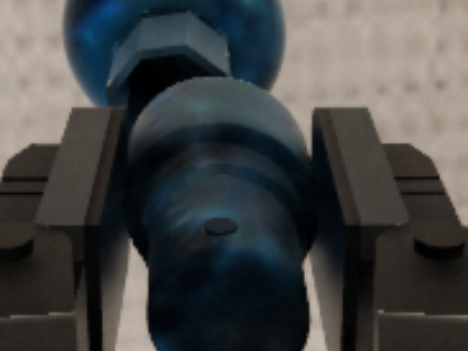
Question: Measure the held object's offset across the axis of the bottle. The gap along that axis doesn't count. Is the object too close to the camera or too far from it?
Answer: Too far
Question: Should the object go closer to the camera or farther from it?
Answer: Closer
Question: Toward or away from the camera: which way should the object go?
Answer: Toward the camera
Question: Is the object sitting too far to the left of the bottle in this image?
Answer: No
